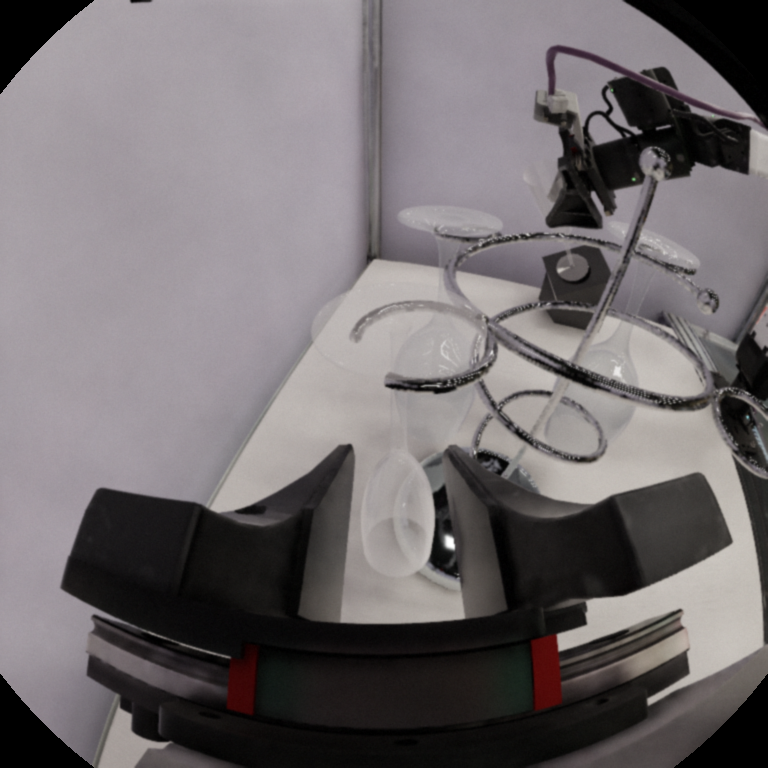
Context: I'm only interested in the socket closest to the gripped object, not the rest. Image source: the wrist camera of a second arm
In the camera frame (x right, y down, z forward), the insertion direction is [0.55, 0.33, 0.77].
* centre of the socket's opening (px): (574, 270)
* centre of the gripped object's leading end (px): (572, 267)
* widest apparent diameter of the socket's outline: 32 px
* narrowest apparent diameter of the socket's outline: 27 px
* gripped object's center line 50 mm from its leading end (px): (567, 248)
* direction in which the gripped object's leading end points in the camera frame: [0.59, 0.30, 0.75]
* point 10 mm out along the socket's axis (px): (573, 267)

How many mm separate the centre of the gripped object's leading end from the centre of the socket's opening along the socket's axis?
Hard to tell at this size: roughly 0 to 25 mm. A closer look would settle it.
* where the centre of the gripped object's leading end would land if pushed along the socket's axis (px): (572, 268)

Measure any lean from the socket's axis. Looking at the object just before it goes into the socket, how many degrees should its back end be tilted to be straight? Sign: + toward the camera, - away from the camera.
-2°

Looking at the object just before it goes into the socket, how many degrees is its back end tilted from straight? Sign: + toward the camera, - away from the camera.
+2°

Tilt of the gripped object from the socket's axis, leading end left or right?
right

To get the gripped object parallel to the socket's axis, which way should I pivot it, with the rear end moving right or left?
right

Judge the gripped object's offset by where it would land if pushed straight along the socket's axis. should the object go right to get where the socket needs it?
yes

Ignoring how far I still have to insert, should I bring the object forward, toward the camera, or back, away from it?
I should bring it forward.

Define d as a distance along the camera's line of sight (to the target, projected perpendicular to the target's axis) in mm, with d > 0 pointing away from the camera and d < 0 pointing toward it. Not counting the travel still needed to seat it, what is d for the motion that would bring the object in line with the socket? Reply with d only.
-4.5
